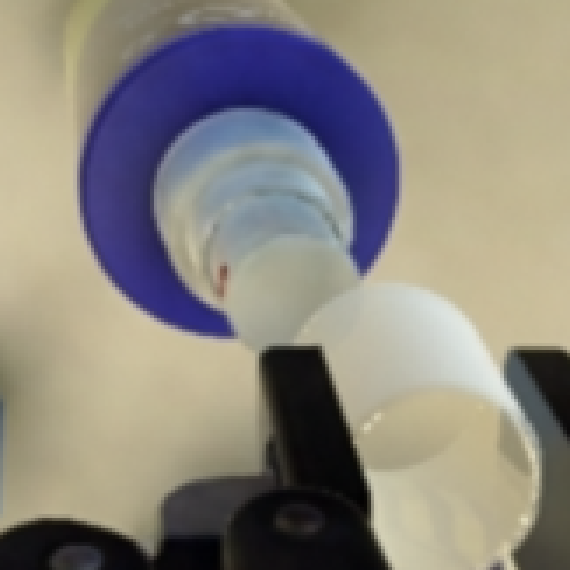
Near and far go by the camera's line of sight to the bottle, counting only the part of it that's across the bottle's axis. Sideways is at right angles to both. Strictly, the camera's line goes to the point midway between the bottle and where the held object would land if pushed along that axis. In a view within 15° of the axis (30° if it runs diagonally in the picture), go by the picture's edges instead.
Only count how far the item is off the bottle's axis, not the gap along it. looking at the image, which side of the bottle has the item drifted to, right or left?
right
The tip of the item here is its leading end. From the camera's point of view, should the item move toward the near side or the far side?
Toward the near side.
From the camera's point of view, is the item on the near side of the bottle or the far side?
The far side.
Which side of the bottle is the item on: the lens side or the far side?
the far side
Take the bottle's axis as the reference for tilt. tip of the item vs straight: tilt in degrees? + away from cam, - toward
+5°
